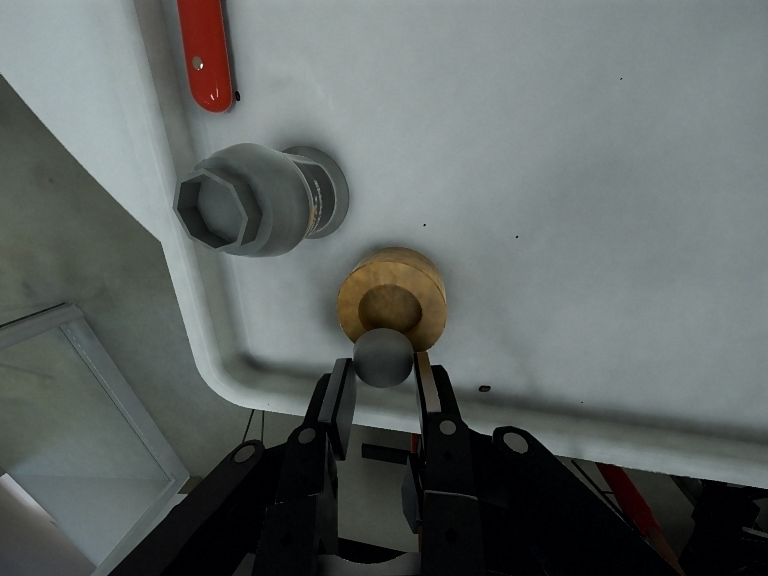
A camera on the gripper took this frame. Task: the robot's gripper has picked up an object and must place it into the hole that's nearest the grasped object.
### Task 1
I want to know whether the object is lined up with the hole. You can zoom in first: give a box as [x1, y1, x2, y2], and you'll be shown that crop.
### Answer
[280, 240, 480, 440]
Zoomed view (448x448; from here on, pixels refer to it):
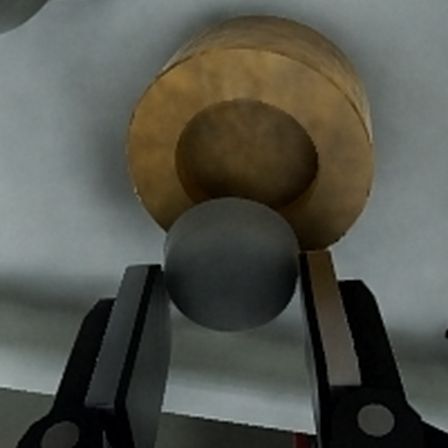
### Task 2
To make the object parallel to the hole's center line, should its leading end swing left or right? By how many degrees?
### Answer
7.8° right
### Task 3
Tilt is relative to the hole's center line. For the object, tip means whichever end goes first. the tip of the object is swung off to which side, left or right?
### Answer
left
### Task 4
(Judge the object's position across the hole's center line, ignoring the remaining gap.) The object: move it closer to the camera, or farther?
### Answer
Closer
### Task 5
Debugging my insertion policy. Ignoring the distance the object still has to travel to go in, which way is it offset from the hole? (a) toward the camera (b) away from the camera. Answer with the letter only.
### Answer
b
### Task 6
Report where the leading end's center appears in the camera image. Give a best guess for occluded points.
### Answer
(231, 256)
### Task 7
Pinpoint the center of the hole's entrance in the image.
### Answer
(245, 166)
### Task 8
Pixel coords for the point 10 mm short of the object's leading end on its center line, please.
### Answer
(230, 286)
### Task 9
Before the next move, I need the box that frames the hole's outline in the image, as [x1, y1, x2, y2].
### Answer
[175, 99, 318, 228]
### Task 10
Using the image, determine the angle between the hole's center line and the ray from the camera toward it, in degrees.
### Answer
29.5
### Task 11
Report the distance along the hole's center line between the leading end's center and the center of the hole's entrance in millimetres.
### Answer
5 mm
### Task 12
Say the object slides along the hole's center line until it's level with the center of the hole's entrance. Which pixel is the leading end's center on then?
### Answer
(234, 244)
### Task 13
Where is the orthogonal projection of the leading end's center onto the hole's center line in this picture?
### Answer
(242, 177)
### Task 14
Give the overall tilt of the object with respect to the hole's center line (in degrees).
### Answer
7.9
